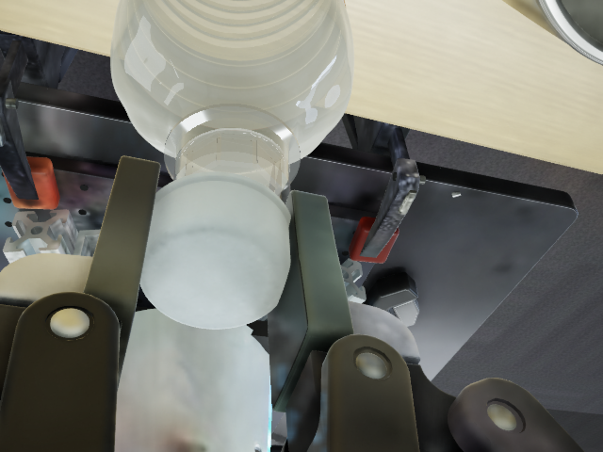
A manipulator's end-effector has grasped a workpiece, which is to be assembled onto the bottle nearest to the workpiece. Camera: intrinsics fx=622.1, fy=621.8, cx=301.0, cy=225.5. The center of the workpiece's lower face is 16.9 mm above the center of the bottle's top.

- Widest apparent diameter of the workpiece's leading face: 155 px
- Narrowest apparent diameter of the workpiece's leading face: 120 px
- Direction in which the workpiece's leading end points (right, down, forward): [-0.07, -0.61, 0.79]
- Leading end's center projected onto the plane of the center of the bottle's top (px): (220, 172)
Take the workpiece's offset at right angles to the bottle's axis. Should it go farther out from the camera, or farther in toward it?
Farther out from the camera, 6.8 mm.
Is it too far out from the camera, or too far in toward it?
Too far in toward the camera, 6.8 mm.
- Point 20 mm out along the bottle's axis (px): (230, 271)
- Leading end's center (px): (217, 235)
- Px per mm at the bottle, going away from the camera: 3.2
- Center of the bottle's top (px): (232, 196)
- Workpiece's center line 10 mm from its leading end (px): (215, 271)
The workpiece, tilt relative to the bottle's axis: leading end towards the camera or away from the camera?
Away
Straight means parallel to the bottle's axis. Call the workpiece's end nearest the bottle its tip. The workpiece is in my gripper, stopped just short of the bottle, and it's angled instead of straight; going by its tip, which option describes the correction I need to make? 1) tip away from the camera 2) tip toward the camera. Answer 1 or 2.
2
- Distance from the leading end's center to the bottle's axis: 7.3 mm
